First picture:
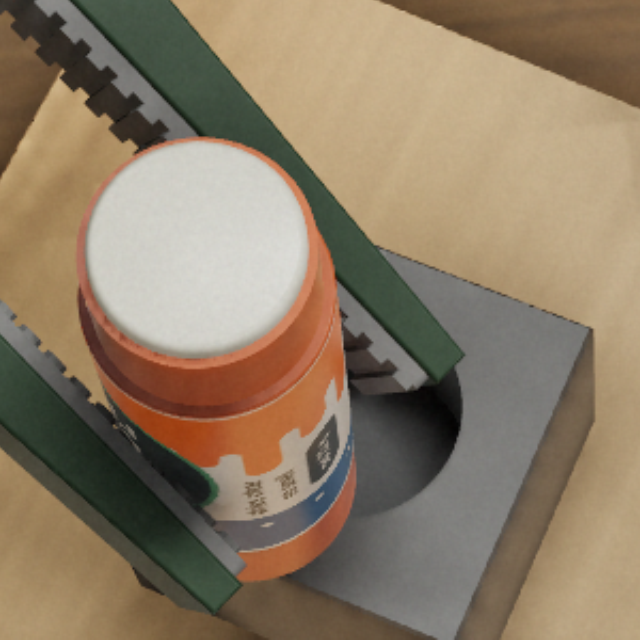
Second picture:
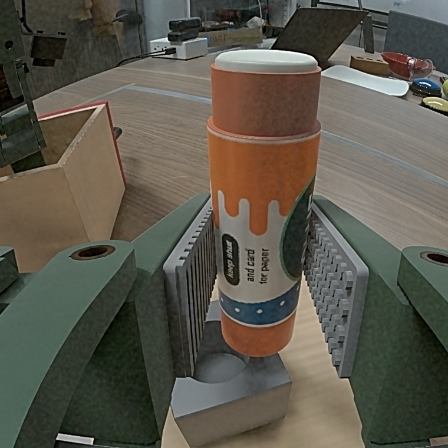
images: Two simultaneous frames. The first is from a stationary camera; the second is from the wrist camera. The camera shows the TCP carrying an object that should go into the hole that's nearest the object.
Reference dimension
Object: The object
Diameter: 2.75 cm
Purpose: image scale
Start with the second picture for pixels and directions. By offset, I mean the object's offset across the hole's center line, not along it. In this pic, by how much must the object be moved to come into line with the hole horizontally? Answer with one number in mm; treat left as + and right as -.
+18.1 mm
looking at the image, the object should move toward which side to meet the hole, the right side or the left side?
the left side
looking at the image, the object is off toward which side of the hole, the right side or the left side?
the right side
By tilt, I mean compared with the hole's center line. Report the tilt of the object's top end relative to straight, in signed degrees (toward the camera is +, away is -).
-4°
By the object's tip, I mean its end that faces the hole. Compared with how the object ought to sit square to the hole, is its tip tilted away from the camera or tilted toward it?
Toward it
